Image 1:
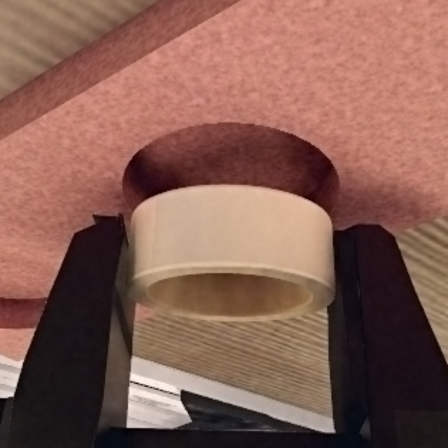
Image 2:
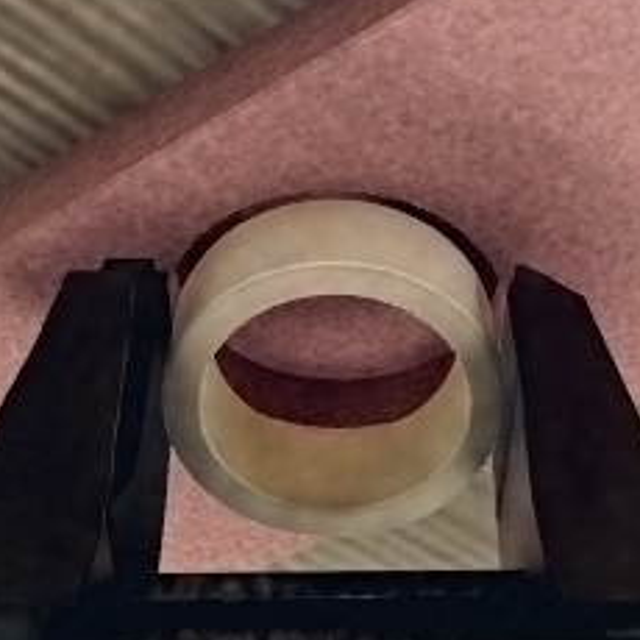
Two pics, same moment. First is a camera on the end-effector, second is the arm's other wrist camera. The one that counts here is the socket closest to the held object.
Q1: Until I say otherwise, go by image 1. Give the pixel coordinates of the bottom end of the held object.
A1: (231, 223)
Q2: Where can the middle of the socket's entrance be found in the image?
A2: (230, 192)
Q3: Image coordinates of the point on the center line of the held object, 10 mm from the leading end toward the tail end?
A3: (230, 271)
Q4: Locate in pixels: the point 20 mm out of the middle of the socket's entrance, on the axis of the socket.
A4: (230, 282)
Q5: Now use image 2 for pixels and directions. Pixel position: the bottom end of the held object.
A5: (335, 334)
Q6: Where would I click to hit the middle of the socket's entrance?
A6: (336, 319)
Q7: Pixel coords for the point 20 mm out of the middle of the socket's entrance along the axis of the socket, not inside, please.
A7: (333, 440)
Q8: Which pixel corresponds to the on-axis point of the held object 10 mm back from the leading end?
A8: (335, 383)
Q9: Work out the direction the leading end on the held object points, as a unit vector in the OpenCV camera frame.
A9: [-0.06, -0.45, 0.89]
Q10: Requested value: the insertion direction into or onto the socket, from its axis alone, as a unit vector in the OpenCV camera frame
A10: [-0.03, -0.62, 0.78]
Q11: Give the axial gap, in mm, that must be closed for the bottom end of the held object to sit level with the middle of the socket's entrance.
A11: 5.5 mm
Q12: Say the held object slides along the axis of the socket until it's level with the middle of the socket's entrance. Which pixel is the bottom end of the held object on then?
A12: (336, 303)
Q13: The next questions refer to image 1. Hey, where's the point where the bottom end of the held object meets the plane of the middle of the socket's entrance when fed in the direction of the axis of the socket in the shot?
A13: (231, 200)
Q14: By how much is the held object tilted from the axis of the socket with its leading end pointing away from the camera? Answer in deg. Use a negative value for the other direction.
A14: -11.4
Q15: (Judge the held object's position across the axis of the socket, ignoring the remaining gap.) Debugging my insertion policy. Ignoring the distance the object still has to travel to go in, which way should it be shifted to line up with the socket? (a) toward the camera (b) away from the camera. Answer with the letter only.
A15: a
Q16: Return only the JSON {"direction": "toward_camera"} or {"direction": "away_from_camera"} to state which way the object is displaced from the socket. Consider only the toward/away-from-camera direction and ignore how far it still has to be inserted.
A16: {"direction": "away_from_camera"}
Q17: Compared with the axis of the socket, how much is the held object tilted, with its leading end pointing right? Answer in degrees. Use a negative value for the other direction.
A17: 1.1
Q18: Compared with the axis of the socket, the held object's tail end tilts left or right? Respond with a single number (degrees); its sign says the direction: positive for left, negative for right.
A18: 1.1
